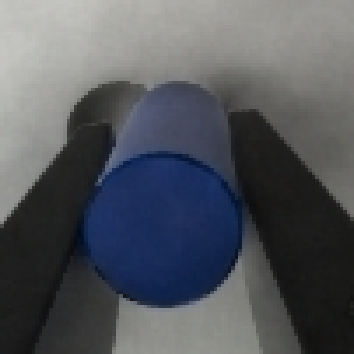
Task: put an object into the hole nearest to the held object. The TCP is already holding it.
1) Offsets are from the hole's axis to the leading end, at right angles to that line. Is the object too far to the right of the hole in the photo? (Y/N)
Y

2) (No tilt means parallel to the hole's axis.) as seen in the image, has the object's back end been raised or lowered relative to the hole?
it's been lowered.

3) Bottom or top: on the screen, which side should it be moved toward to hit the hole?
bottom

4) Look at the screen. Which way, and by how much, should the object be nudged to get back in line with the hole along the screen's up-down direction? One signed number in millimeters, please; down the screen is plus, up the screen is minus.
+1.2 mm

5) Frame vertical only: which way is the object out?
Toward the top

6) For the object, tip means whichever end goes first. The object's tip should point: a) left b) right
a
